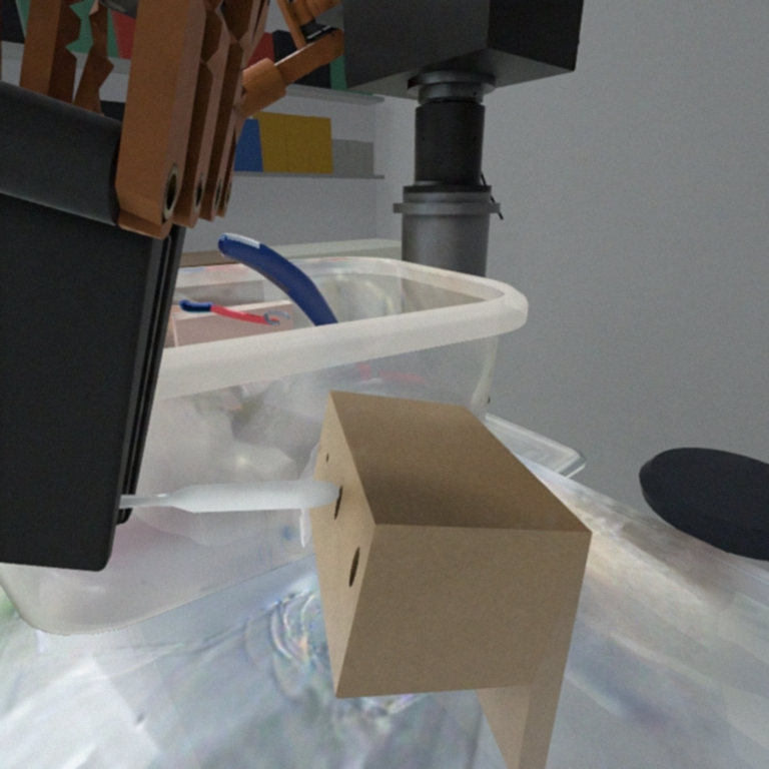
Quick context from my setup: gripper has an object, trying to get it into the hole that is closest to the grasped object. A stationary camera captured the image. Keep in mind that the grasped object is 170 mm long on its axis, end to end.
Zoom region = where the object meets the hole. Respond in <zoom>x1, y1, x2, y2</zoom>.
<zoom>220, 380, 410, 570</zoom>
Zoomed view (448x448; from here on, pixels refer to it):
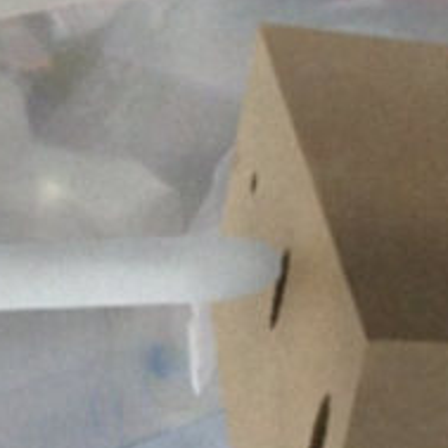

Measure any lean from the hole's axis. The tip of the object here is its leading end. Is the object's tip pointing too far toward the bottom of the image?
No

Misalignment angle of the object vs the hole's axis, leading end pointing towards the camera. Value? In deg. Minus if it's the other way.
+5

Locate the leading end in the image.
[281, 265]

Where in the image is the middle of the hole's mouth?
[279, 289]

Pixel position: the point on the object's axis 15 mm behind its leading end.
[118, 272]

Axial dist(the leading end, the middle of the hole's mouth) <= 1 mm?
Yes

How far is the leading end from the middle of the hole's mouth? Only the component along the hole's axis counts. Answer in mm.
0.5 mm

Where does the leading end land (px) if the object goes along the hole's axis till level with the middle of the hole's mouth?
[285, 266]
